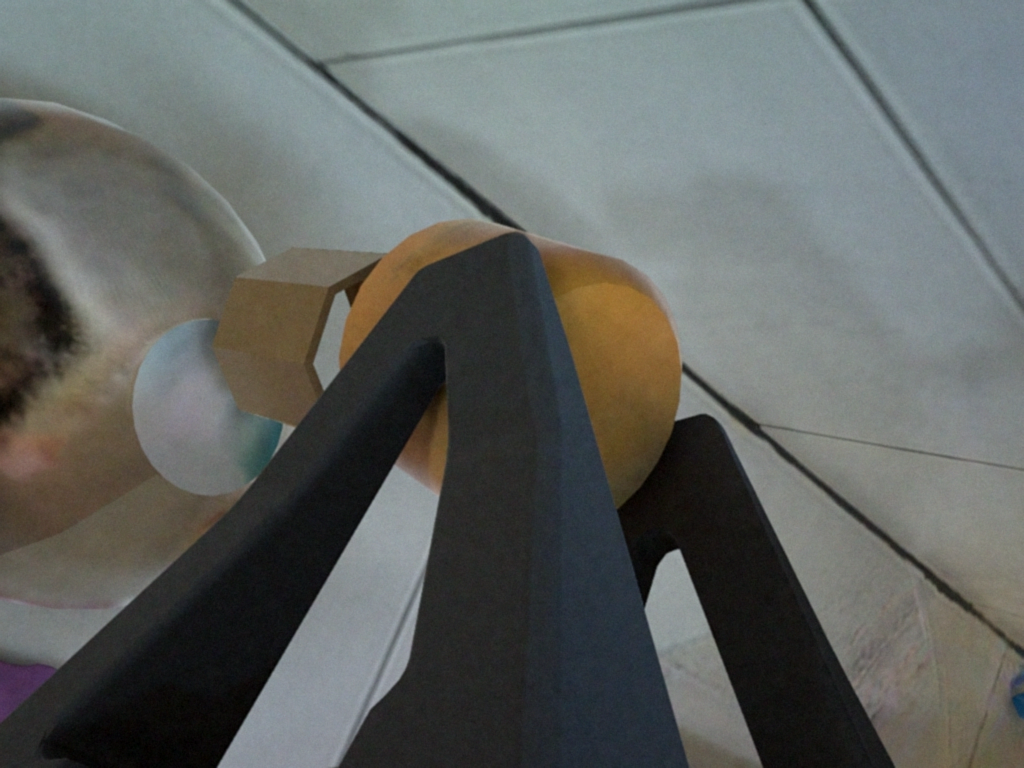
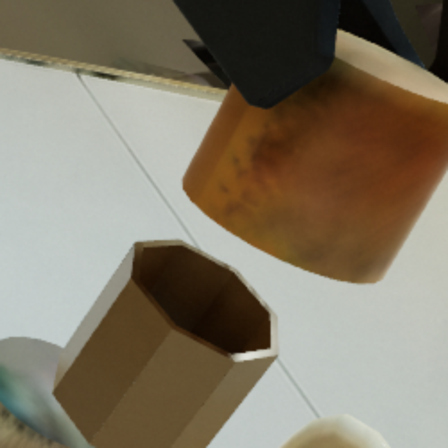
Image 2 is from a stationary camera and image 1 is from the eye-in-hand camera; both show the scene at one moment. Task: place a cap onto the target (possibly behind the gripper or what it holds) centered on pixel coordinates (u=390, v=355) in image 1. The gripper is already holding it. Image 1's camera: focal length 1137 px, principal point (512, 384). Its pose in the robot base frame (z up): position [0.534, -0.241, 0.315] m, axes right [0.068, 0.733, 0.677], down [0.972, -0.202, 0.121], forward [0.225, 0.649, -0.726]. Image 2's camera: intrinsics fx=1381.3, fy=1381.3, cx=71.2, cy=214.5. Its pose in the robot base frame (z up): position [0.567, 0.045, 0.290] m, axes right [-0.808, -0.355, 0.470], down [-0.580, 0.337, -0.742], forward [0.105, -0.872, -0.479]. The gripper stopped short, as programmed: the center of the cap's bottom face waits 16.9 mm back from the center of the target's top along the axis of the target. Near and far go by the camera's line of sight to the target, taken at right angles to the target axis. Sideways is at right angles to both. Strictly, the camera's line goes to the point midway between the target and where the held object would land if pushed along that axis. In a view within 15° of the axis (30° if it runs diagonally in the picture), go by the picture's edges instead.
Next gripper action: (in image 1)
Swing the cap's rear end 11.0° up in the image and 4.7° away from the camera, pivoting on its leading end. Move the cap 2.3 mm down in the image and 2.8 mm away from the camera. Then slide it straight on.

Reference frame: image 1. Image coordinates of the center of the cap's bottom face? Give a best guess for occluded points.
(454, 348)

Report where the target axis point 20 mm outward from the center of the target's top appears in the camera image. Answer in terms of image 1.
(483, 371)

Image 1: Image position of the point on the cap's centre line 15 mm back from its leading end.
(521, 382)

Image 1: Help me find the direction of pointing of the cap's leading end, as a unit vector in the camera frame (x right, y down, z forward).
[-0.57, -0.30, 0.76]

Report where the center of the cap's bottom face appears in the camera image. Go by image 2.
(283, 225)

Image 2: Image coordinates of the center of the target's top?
(206, 297)

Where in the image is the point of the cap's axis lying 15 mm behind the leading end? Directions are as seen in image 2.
(326, 138)

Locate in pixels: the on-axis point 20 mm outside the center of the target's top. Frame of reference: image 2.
(274, 202)

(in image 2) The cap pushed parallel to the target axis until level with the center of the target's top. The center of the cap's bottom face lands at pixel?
(225, 303)

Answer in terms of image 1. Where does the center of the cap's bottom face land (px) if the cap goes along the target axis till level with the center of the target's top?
(377, 336)

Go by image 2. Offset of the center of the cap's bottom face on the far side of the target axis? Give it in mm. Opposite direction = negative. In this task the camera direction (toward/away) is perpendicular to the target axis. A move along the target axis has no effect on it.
2.0

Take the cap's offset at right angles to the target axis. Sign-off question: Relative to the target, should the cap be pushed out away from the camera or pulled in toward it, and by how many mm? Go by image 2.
In toward the camera, 2.0 mm
